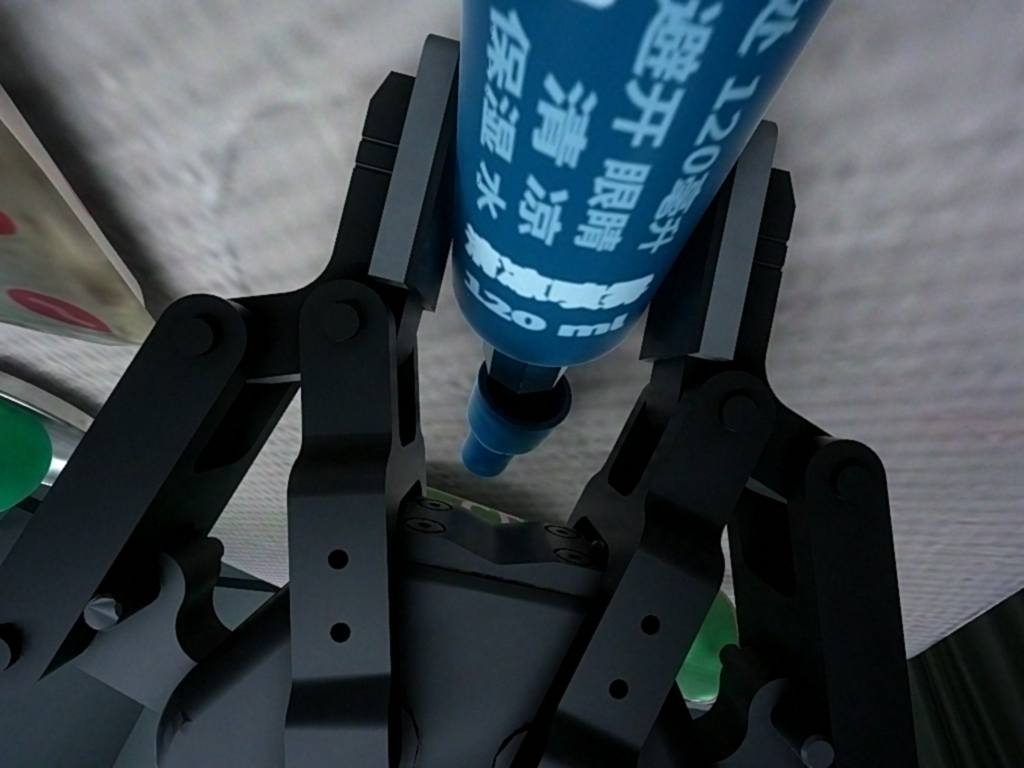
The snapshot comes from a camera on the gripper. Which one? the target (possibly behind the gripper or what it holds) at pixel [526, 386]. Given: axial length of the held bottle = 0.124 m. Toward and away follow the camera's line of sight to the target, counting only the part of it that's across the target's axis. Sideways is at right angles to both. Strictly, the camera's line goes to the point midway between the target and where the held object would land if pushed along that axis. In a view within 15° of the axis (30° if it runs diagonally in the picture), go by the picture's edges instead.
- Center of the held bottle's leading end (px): (525, 356)
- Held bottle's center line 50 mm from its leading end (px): (576, 186)
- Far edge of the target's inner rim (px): (541, 359)
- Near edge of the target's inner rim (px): (509, 416)
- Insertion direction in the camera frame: [-0.31, 0.55, 0.77]
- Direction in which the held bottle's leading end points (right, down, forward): [-0.14, 0.50, 0.85]
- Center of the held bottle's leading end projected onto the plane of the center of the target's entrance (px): (510, 384)
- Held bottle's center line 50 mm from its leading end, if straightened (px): (621, 181)
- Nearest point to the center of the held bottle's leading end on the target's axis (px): (542, 359)
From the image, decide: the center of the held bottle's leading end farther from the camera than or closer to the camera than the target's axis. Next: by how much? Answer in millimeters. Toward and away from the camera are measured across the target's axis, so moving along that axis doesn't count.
Closer, 2.4 mm
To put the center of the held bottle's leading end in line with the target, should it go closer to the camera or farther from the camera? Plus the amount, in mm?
Farther, 2.4 mm
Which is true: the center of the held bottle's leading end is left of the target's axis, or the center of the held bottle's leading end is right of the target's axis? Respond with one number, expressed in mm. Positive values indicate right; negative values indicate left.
-4.2
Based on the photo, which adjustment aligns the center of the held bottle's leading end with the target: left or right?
Right
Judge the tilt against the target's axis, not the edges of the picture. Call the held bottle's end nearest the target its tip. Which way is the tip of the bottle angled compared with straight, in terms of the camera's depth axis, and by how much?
Away from the camera, 9°
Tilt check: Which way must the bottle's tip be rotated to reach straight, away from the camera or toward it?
The tip must be rotated 9° toward the camera.
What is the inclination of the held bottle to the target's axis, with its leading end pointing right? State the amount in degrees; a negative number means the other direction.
+7
